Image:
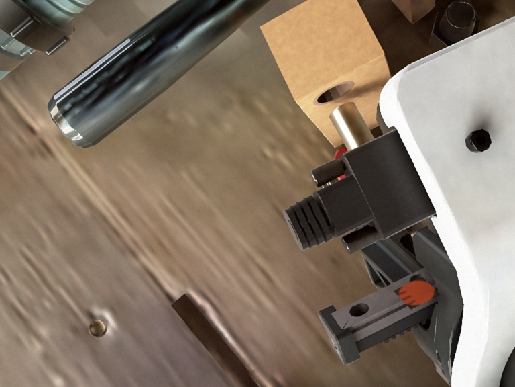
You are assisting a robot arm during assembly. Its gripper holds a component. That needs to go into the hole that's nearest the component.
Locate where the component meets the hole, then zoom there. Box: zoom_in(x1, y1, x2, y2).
zoom_in(280, 40, 380, 140)
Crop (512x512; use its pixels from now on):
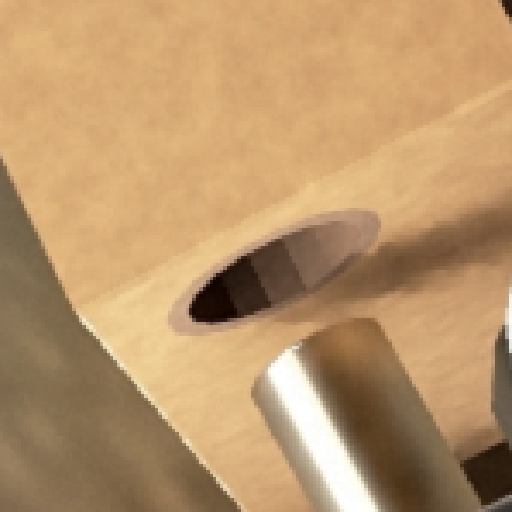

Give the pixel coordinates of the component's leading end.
[313, 357]

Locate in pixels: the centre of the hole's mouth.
[274, 273]

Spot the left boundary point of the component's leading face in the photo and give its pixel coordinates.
[248, 394]

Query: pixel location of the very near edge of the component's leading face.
[303, 335]

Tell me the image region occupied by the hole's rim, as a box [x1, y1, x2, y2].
[189, 222, 359, 323]

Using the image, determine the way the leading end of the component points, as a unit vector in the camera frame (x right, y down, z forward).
[-0.43, -0.86, 0.27]

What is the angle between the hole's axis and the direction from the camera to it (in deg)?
72°

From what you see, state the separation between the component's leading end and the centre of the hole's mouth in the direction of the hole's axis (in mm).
5.3 mm

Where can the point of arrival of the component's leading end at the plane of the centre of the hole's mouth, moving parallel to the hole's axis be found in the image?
[286, 300]

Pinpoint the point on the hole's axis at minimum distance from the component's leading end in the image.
[302, 331]

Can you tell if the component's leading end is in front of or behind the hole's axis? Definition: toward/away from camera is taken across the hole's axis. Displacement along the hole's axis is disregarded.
behind

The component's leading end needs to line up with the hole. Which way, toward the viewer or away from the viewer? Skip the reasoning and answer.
toward
